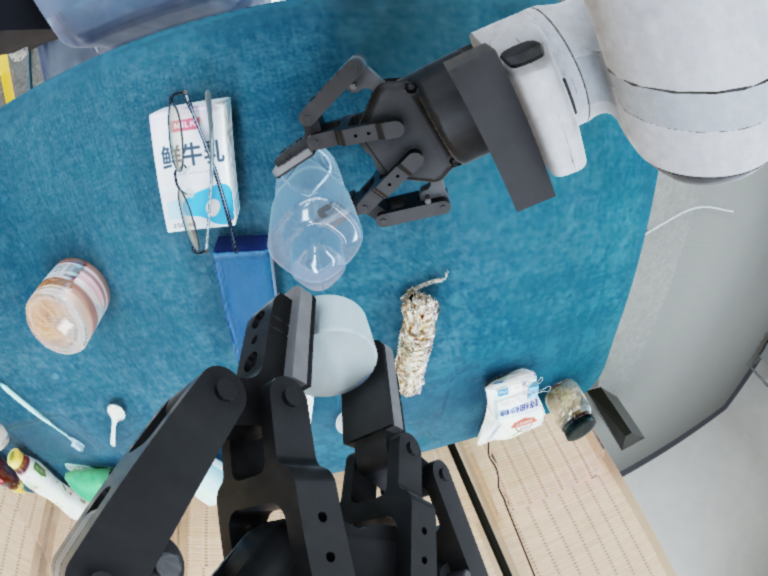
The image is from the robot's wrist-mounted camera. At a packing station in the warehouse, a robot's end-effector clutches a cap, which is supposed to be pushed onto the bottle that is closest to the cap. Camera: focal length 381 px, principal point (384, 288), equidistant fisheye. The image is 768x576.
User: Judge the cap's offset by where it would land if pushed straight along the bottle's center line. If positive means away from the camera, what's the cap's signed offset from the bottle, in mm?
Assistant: -7.5 mm

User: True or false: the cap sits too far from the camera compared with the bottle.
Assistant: False

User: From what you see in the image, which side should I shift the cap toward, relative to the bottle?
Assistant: The right

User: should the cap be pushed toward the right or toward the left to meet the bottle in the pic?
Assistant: toward the right

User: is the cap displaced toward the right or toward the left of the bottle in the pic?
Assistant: toward the left
